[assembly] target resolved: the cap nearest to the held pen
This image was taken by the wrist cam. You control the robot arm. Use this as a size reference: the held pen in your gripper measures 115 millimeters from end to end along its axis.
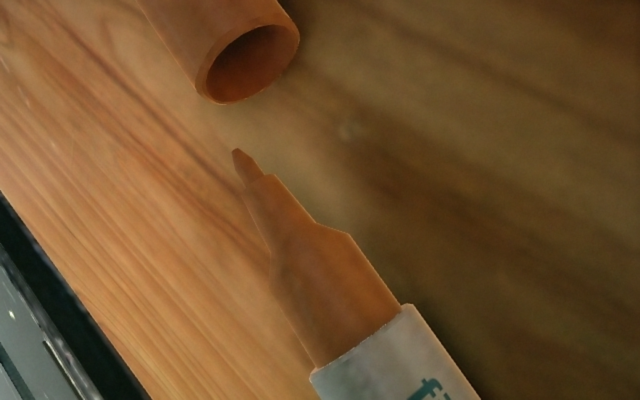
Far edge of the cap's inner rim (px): (263, 88)
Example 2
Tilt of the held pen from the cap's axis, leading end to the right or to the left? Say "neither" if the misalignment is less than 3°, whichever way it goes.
neither
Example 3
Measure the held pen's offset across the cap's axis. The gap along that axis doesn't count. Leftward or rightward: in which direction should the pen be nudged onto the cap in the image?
Rightward
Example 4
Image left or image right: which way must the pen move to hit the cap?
Image right
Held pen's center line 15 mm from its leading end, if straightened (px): (310, 262)
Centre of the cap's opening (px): (251, 65)
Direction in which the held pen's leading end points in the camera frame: [-0.56, -0.80, 0.23]
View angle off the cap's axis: 59°
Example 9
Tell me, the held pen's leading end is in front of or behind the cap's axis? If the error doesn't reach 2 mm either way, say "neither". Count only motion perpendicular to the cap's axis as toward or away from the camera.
Behind
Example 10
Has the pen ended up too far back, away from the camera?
Yes
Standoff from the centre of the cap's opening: 0.0050 m
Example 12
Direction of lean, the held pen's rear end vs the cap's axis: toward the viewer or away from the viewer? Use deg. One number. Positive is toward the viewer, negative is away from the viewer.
1
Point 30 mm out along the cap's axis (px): (427, 307)
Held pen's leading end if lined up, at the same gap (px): (277, 101)
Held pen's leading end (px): (235, 150)
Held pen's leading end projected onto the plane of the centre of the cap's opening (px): (212, 116)
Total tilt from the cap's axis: 1°
